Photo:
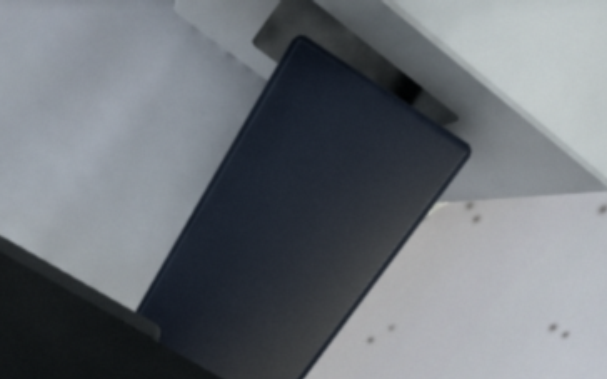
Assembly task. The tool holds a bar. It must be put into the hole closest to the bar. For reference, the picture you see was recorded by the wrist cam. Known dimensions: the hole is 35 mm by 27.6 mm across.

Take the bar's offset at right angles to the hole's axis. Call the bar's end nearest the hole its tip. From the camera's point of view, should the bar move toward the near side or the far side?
Toward the far side.
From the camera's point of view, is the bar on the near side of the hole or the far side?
The near side.
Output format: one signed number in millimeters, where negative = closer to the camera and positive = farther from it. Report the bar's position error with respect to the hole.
-2
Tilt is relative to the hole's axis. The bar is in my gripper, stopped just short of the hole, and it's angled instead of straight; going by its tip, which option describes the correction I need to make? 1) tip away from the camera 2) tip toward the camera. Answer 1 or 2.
1
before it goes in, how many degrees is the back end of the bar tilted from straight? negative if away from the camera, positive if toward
-7°
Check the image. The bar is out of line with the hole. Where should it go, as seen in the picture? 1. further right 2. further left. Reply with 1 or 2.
2
